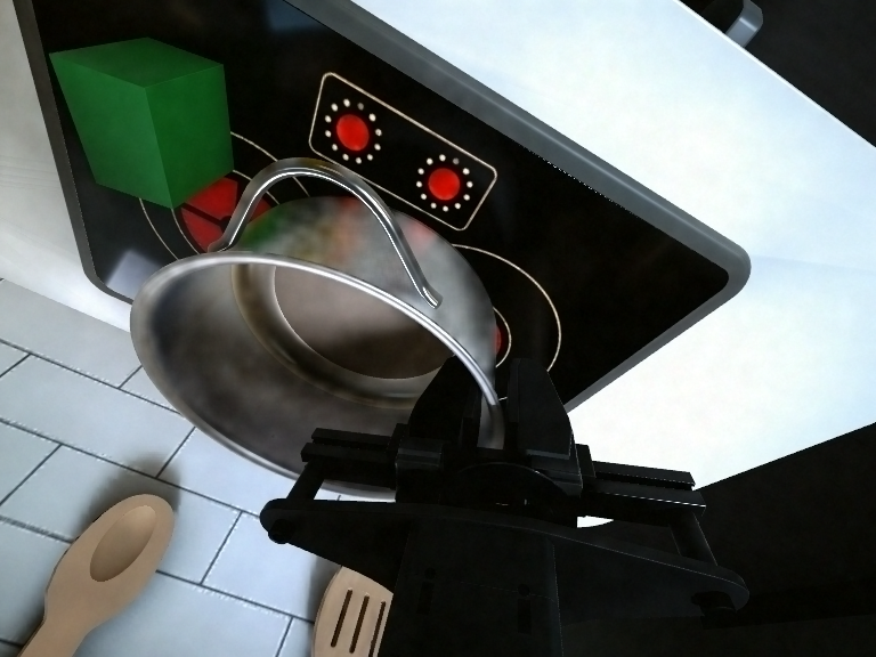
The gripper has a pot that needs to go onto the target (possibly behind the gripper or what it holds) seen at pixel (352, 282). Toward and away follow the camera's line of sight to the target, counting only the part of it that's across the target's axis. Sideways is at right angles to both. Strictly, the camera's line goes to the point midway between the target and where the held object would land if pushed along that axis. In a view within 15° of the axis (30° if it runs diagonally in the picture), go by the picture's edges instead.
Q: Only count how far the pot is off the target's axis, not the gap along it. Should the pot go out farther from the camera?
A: Yes
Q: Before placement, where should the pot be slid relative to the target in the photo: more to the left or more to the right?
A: It should be slid more to the left.
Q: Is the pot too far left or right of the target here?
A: right
